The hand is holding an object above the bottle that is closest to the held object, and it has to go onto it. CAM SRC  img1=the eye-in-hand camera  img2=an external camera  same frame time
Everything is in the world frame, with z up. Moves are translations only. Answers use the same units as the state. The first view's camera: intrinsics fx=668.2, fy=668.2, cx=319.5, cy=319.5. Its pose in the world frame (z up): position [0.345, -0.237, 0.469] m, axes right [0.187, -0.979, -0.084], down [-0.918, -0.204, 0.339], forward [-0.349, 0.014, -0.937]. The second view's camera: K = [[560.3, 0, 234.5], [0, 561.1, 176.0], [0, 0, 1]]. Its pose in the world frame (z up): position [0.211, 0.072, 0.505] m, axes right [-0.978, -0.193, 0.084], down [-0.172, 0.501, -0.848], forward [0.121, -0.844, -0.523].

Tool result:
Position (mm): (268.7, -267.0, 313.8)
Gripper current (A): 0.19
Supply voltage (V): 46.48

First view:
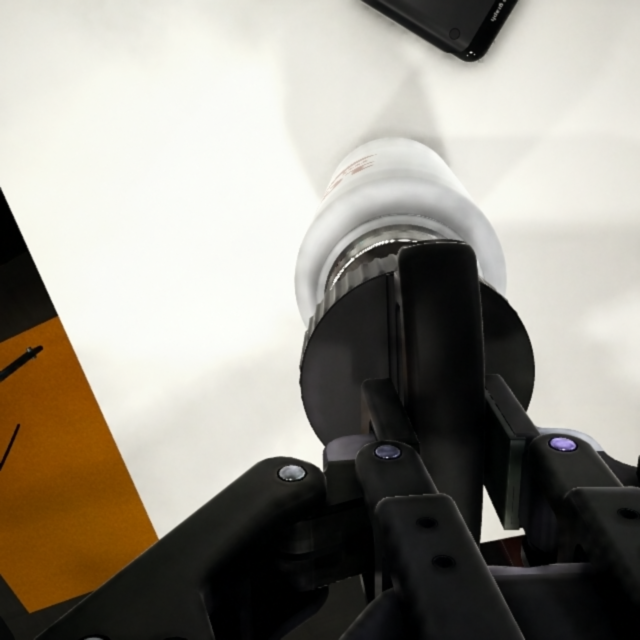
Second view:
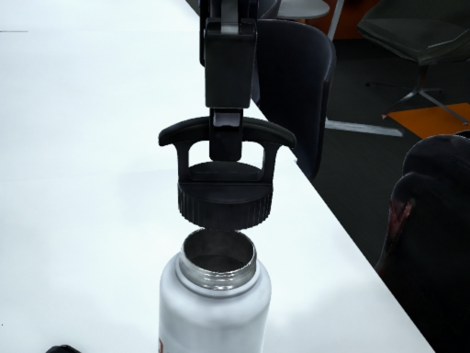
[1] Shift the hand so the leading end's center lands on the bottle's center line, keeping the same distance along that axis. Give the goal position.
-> (269.8, -266.2, 313.8)
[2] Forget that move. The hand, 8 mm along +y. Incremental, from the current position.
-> (0.0, 8.0, 0.0)
